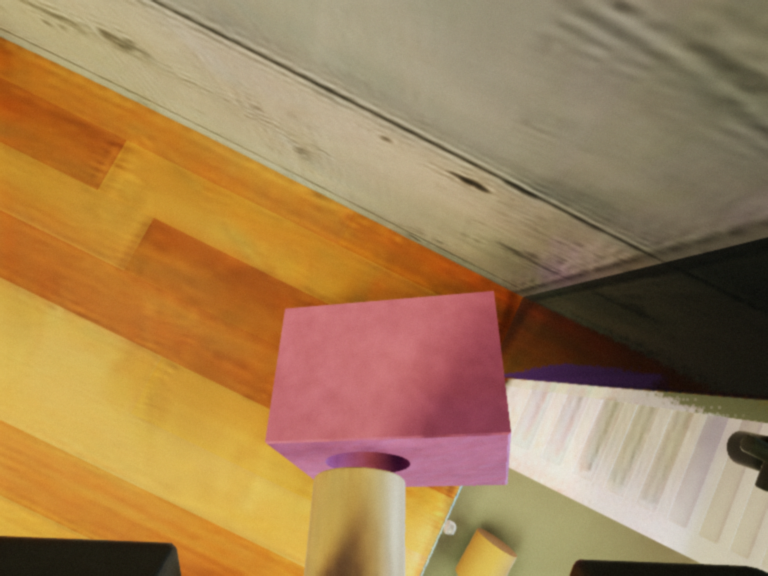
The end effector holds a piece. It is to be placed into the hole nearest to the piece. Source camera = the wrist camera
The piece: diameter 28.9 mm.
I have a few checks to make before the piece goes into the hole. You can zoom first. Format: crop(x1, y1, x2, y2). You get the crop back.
crop(200, 286, 490, 576)
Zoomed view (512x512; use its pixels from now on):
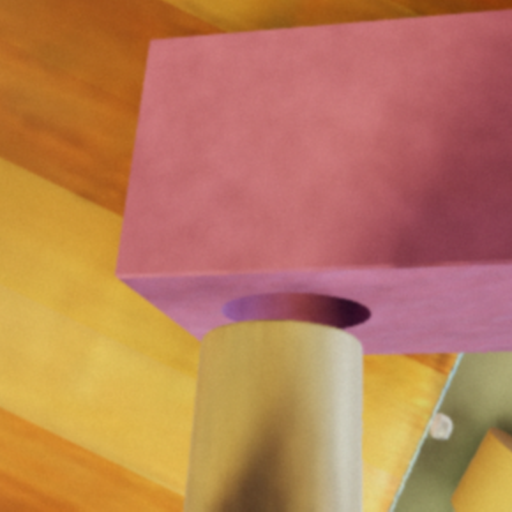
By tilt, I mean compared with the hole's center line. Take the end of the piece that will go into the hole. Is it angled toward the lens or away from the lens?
Away from the lens
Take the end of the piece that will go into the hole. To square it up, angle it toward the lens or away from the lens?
Toward the lens
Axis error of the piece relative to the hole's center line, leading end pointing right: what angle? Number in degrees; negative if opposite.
0
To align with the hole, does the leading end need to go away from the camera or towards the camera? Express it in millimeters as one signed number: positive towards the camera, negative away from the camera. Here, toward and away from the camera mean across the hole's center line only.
-18.1
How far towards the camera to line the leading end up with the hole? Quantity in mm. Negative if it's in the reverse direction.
-18.1
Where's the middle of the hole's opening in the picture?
(296, 313)
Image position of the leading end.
(281, 342)
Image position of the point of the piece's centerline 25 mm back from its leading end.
(273, 501)
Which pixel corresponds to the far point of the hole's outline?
(295, 331)
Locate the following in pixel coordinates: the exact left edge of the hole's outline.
(221, 311)
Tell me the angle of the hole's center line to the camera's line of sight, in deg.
76°
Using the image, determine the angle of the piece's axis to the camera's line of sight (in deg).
75°
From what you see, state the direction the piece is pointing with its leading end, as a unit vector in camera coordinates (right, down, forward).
[0.02, -0.80, 0.59]
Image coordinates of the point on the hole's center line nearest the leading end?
(294, 363)
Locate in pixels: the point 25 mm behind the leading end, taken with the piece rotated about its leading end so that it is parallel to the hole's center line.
(274, 502)
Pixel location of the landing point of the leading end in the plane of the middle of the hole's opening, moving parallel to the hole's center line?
(284, 287)
